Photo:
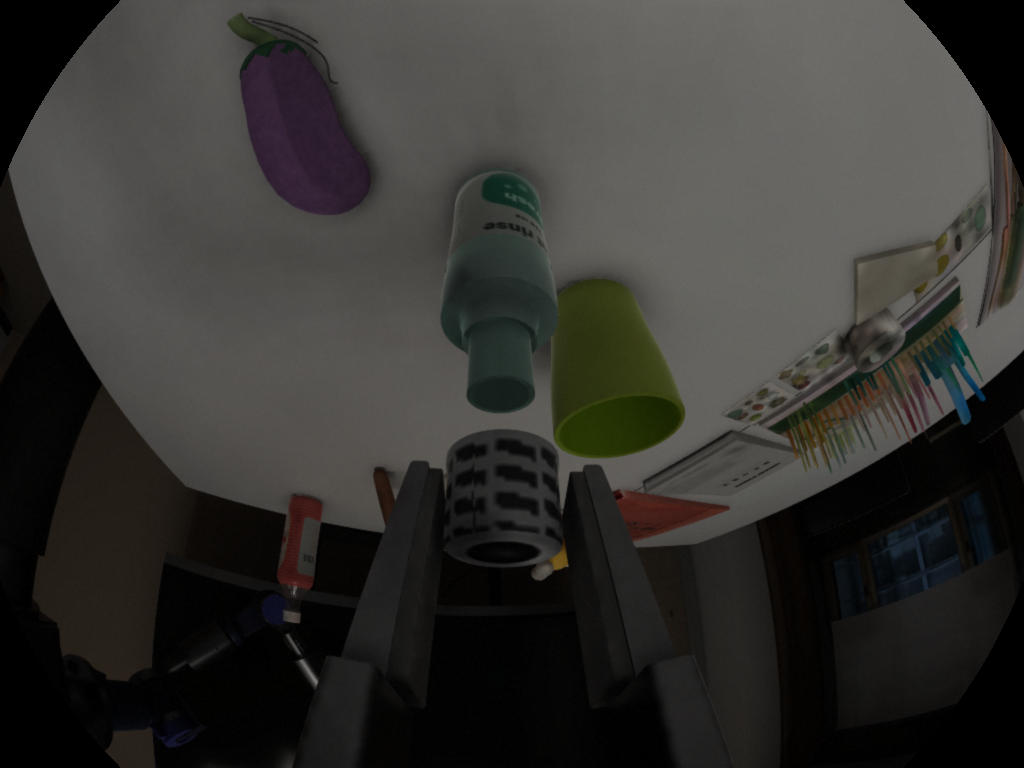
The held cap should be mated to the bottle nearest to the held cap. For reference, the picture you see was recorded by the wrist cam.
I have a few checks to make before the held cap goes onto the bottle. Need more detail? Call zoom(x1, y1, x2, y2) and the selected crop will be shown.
zoom(290, 280, 680, 670)
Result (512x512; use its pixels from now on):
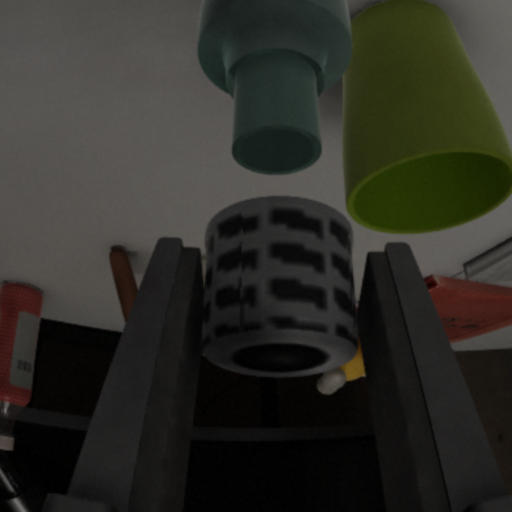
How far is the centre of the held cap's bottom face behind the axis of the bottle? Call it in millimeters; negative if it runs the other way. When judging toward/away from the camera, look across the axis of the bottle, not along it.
-6.8
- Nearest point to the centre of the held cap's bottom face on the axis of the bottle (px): (278, 252)
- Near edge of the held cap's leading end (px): (278, 195)
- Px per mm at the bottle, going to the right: 4.5
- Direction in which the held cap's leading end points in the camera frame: [-0.02, -0.72, 0.69]
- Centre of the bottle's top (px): (276, 152)
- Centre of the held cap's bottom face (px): (279, 239)
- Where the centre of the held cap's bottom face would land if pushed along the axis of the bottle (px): (276, 134)
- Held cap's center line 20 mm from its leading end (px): (280, 340)
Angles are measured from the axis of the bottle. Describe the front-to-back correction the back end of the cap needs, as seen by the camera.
Leaning away from the camera
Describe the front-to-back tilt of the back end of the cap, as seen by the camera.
Leaning toward the camera
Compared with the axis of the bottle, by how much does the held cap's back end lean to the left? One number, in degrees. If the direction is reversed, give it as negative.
+0.8
